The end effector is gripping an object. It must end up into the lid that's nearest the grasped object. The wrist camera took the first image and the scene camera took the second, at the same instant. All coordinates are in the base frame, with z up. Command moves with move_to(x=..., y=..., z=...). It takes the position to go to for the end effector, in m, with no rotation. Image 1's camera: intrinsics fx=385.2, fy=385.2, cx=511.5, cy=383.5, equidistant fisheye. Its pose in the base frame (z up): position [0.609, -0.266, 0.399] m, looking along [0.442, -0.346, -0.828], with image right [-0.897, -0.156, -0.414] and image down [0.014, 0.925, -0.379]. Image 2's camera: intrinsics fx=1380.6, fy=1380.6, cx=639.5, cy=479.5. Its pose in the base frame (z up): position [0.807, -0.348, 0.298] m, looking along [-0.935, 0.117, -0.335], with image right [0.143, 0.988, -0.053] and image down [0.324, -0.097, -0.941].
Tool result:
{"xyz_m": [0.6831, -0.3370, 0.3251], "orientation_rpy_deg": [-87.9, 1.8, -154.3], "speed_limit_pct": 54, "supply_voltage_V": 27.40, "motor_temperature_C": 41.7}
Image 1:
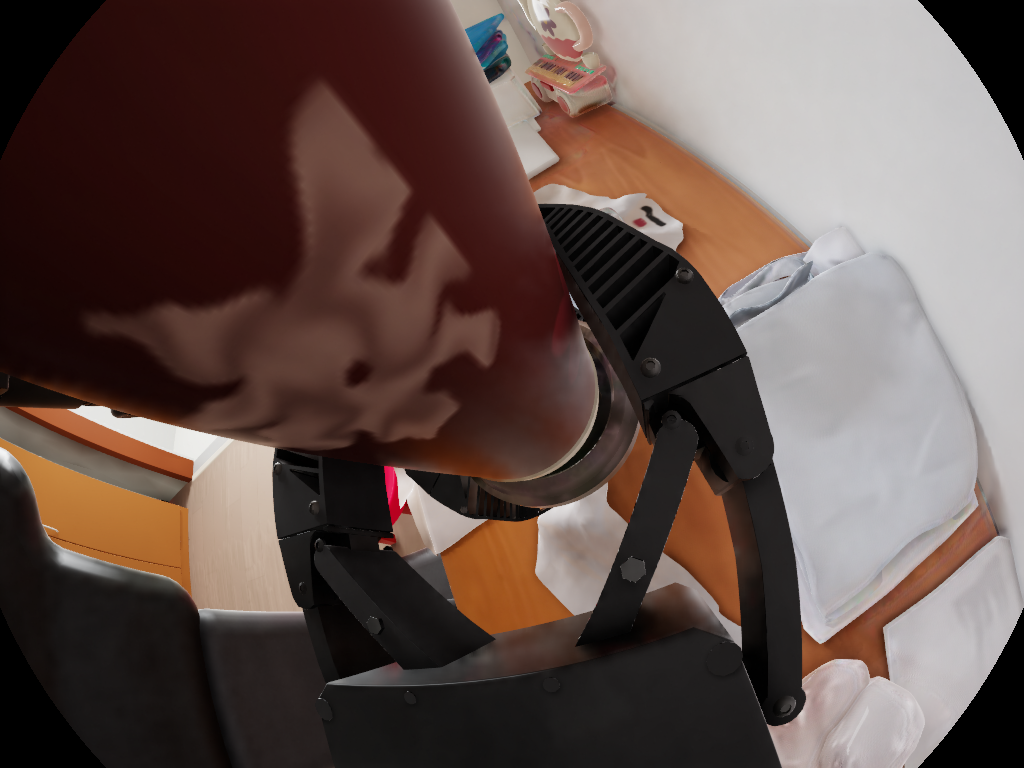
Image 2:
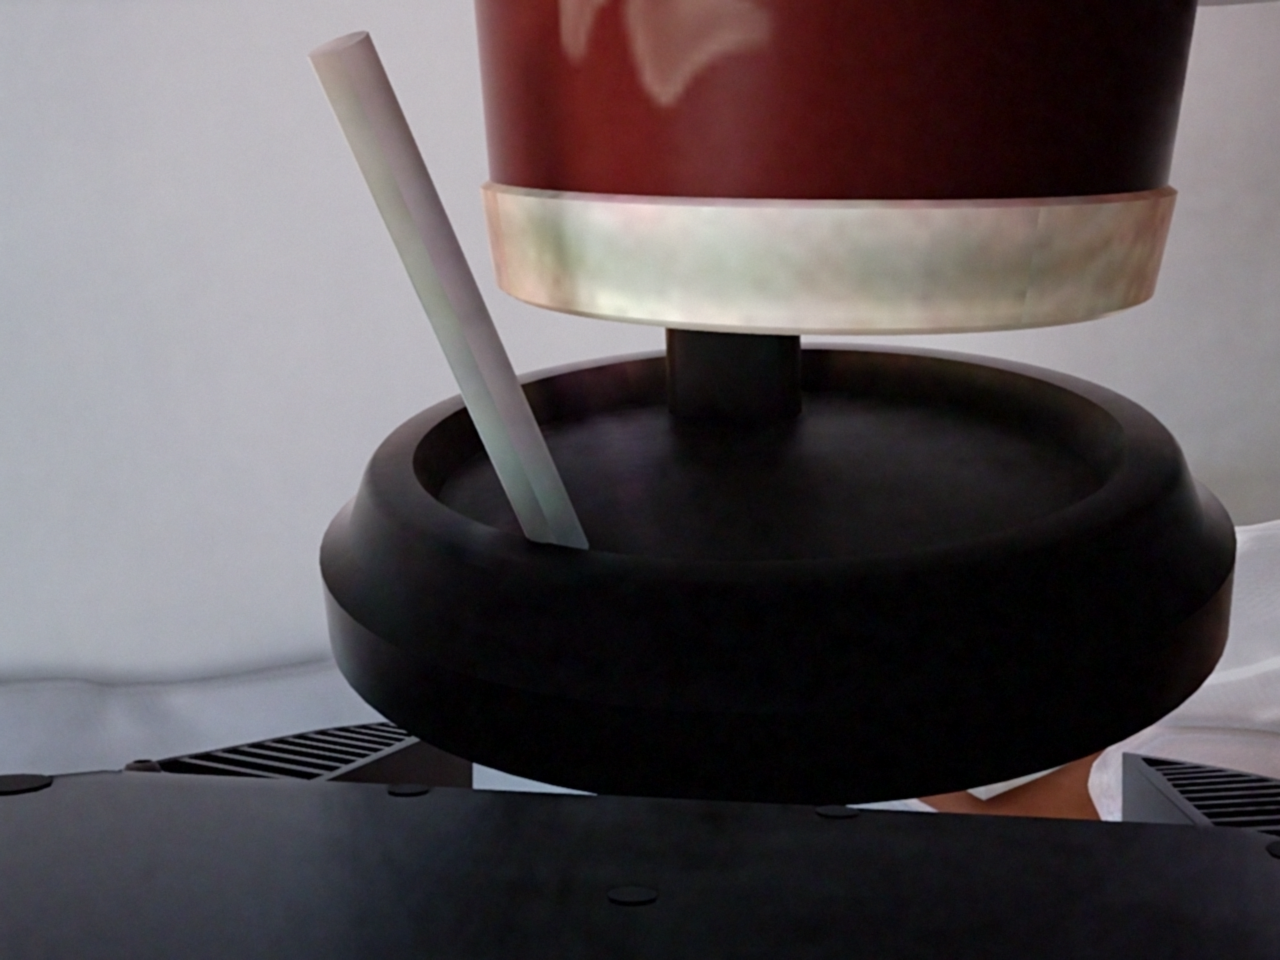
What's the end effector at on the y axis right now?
-0.3370
